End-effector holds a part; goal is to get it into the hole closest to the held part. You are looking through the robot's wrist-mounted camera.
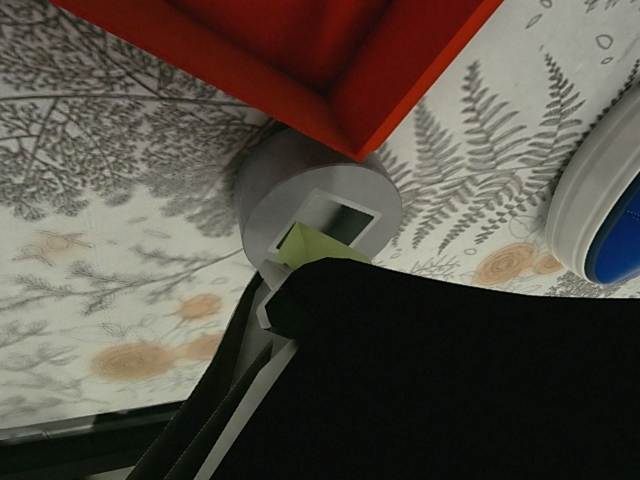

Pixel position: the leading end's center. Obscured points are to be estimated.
(312, 272)
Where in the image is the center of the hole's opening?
(325, 232)
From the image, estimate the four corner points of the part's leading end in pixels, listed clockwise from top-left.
(296, 219), (369, 255), (325, 319), (254, 289)
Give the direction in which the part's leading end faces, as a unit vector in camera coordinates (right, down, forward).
[-0.17, -0.41, 0.90]
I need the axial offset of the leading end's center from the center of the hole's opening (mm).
22 mm
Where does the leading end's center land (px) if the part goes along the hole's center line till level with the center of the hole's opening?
(296, 222)
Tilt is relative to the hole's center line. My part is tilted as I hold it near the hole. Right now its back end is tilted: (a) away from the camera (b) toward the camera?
b
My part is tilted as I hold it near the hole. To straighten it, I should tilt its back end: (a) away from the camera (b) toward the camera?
a
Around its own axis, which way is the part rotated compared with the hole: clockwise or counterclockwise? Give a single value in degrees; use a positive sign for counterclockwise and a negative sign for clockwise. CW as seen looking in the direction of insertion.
-1
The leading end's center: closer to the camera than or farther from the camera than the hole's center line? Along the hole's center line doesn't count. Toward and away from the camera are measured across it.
Closer
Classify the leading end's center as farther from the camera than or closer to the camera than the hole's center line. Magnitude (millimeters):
Closer, 9 mm
